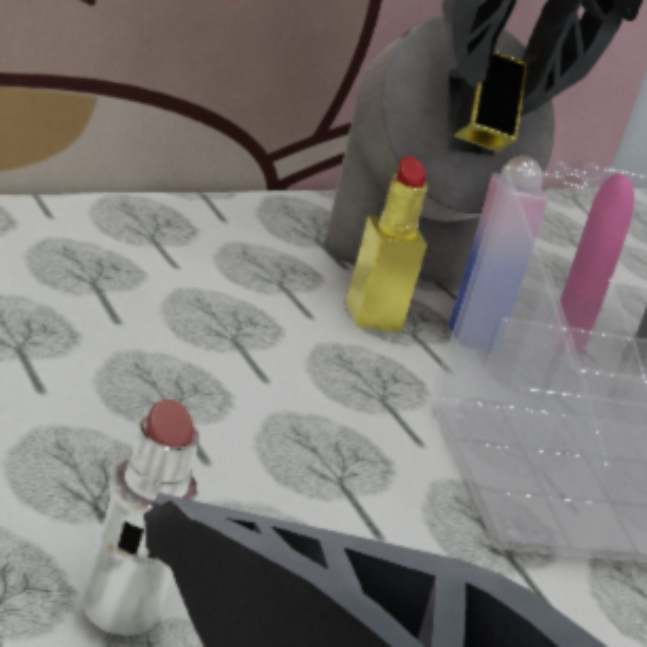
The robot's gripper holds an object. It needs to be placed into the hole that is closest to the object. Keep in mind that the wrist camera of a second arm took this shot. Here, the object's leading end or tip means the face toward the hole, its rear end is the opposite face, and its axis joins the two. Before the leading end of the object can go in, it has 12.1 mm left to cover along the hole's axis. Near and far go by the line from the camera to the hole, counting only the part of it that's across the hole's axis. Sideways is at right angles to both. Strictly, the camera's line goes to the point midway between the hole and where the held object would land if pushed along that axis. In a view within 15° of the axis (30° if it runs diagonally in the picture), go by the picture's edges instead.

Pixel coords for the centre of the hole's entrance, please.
[471, 112]
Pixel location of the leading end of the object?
[482, 106]
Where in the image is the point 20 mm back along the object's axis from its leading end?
[499, 93]
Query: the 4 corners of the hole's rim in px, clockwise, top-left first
[448, 68], [493, 75], [493, 156], [448, 149]
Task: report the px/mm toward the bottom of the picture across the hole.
2.4
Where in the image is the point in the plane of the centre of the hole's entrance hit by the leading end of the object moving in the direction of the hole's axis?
[470, 111]
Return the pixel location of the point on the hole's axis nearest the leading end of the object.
[483, 107]
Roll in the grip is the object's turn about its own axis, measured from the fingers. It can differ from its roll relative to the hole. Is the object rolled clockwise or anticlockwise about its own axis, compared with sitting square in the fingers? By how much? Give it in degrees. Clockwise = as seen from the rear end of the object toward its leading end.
Anticlockwise, 2°
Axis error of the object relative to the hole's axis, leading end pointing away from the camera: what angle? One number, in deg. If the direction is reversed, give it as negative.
1
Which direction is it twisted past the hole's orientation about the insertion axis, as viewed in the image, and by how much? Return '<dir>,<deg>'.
clockwise,12
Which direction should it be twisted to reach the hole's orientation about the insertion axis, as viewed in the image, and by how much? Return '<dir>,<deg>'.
counterclockwise,12
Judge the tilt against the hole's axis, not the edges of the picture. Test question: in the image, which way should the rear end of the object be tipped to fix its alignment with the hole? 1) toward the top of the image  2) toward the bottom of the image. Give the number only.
2
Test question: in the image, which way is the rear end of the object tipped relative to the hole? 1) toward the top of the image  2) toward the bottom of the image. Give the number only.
1
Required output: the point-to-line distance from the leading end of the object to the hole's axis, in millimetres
0.7 mm
